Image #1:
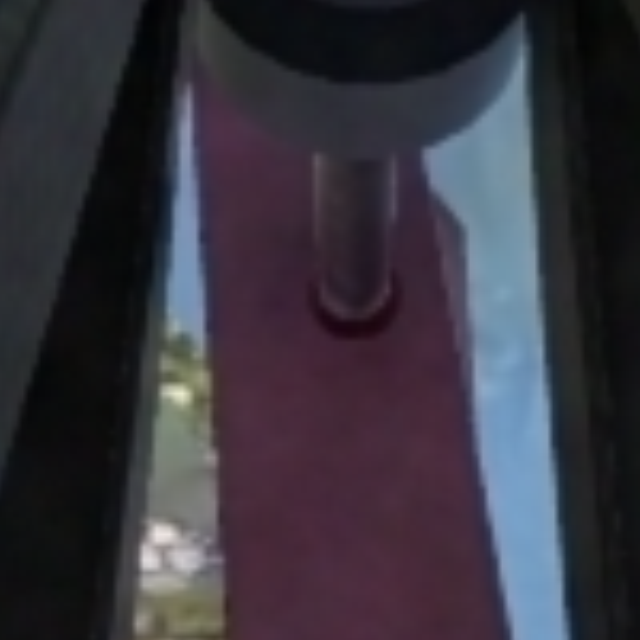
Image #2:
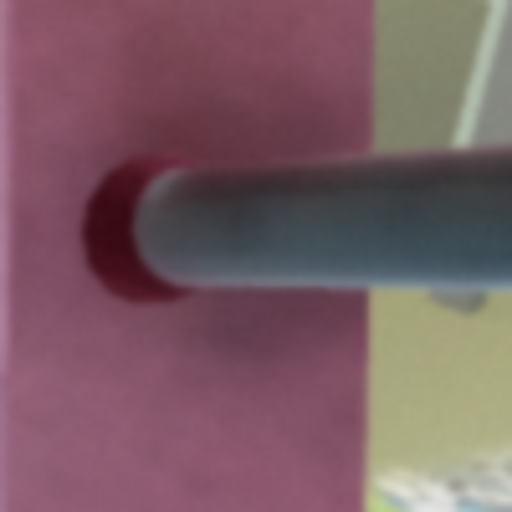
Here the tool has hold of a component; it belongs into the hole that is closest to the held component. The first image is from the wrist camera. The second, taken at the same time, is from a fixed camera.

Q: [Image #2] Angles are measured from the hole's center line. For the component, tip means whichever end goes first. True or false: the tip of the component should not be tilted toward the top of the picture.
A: False
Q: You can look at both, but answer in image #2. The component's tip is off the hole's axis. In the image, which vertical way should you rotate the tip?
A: Up
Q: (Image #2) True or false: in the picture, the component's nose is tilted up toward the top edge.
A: False
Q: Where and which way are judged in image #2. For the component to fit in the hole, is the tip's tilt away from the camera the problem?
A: Yes
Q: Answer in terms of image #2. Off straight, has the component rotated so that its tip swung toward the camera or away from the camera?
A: Away from the camera
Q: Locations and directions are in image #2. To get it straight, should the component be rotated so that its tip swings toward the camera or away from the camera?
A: Toward the camera
